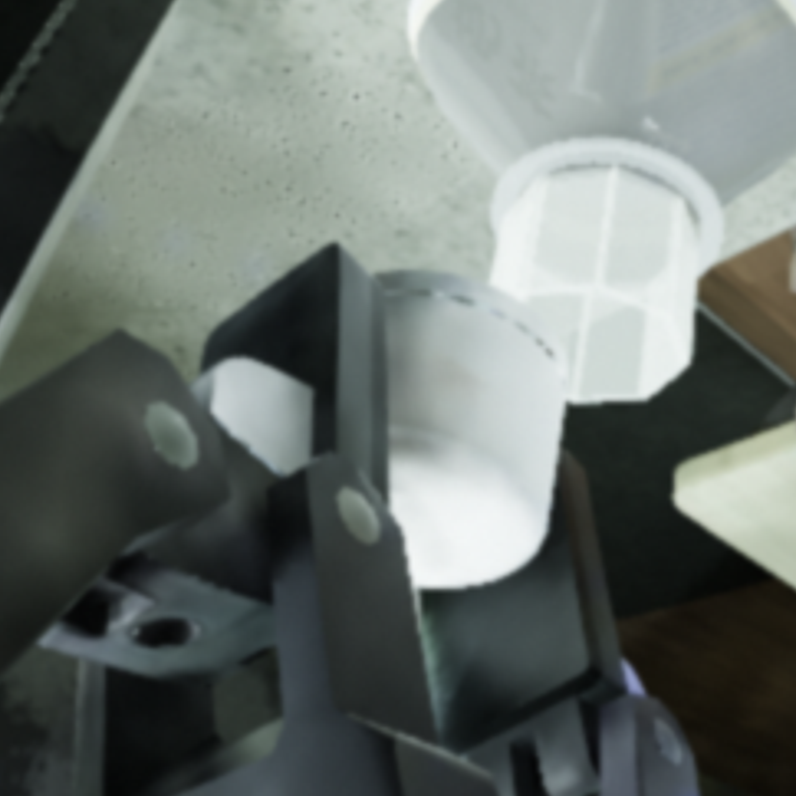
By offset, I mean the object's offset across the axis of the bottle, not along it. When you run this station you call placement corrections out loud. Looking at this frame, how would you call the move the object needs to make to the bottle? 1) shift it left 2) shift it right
2
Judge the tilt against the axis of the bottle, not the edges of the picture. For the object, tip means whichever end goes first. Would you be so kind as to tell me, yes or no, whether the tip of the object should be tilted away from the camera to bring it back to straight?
No
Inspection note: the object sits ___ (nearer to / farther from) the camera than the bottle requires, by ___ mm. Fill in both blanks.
Nearer to, 4 mm
